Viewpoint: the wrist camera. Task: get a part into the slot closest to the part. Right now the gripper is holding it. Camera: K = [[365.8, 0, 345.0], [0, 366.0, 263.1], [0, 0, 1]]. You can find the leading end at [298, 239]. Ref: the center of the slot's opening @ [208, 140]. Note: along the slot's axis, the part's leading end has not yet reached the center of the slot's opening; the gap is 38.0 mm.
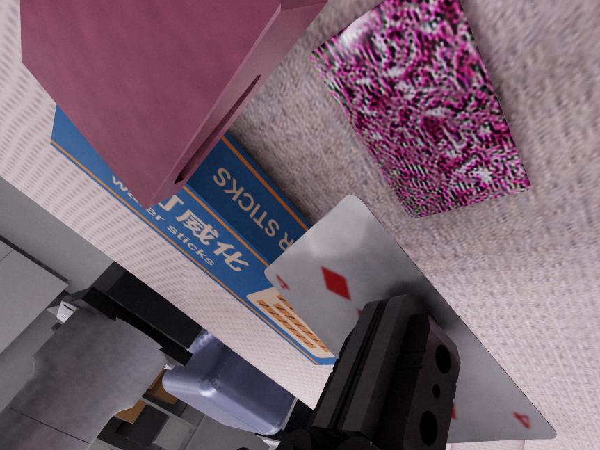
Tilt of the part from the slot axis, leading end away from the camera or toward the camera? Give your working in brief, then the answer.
If it were straight, the part would be seen about 96° from end-on
It's seen about 89° from end-on
Its back end leans 96 - 89 = 7° toward the camera, so its leading end points away from the camera
So: away

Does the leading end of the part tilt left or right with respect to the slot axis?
left

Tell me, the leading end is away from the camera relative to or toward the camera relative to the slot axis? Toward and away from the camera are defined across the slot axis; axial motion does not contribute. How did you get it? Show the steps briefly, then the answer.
Leading end at [298, 239], slot at [208, 140]
Gap along the axis ≈ 38.0 mm
Pushed straight in, it lands at [216, 128]
Its miss has a component of 5.7 px toward the camera
Scale that way ≈ 0.9 px/mm
Offset = 5.7 / 0.9 = 6.3 mm
So: toward
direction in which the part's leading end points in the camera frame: [-0.65, -0.75, -0.11]
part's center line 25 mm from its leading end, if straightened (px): [345, 303]
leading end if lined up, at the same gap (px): [286, 245]
